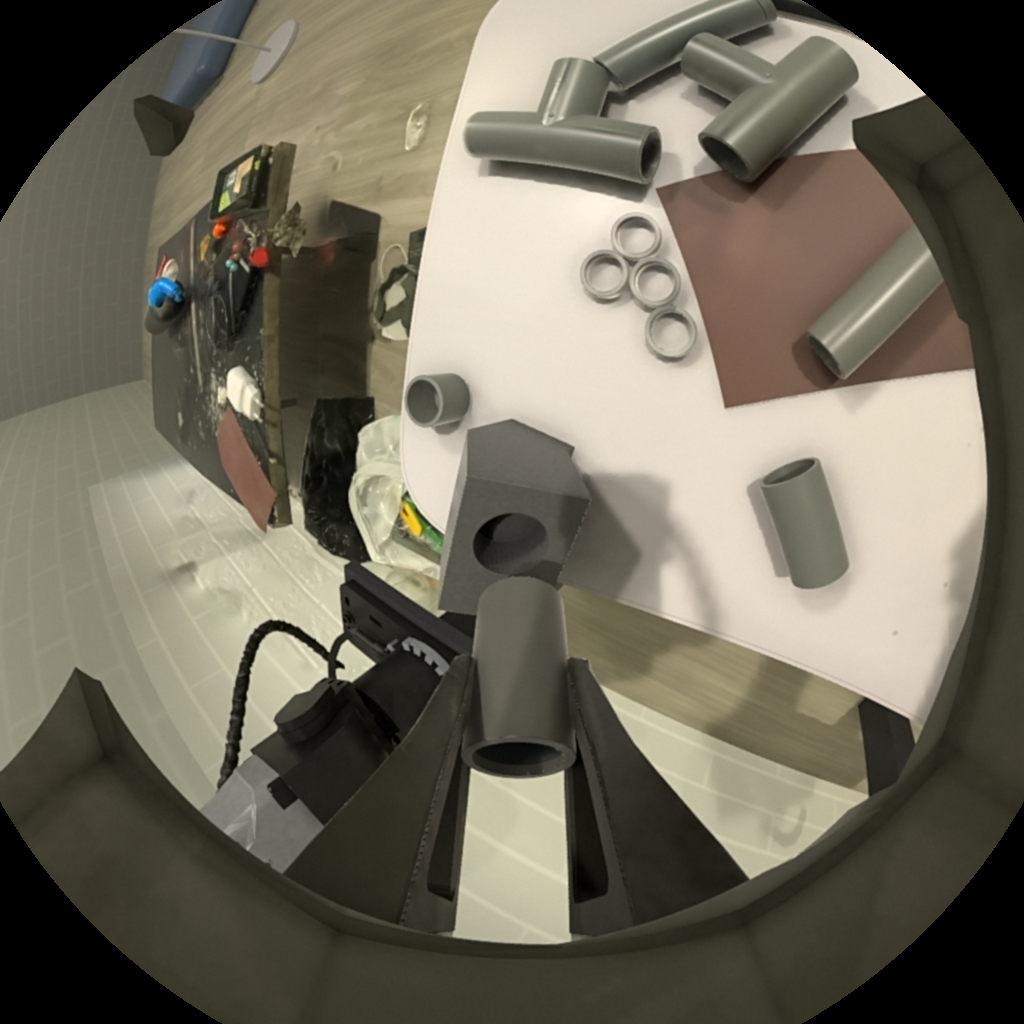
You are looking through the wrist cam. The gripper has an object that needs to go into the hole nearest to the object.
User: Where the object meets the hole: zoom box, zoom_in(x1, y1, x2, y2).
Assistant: zoom_in(370, 490, 730, 850)
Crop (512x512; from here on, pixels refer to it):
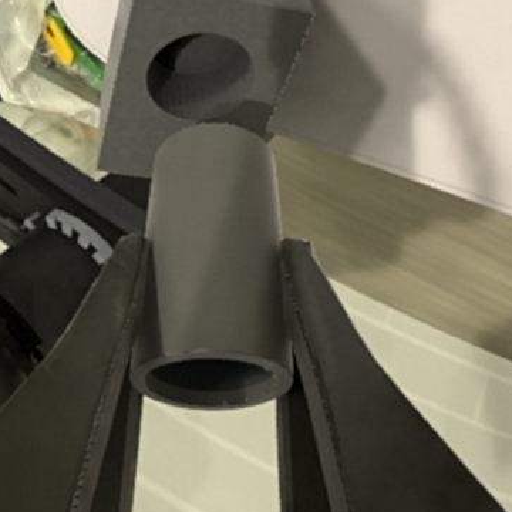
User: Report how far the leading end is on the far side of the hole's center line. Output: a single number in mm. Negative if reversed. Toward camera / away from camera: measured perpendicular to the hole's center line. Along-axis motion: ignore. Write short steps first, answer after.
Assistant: Leading end at (214, 166), hole at (201, 78)
Gap along the axis ≈ 29.3 mm
Pushed straight in, it lands at (201, 84)
Its miss has a component of 5.6 px to the far side
Scale that way ≈ 3.12 px/mm
Offset = 5.6 / 3.12 = 1.8 mm
So: +1.8
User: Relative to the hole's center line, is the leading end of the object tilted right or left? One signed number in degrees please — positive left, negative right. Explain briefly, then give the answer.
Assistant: Leading end at (214, 166)
50 mm back along its center line: (211, 384)
If it were straight, that would be at (248, 381)
The difference has a component of 36.9 px left
At about 6.3 px/mm, that's 36.9 / 6.3 = 5.9 mm
Its tail end leans asin(5.9 / 50) = 7° that way, so its leading end points right
So: -7
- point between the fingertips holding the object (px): (213, 258)
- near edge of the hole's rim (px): (193, 33)
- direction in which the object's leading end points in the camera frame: [0.02, -0.54, 0.84]
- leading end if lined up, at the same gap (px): (213, 160)
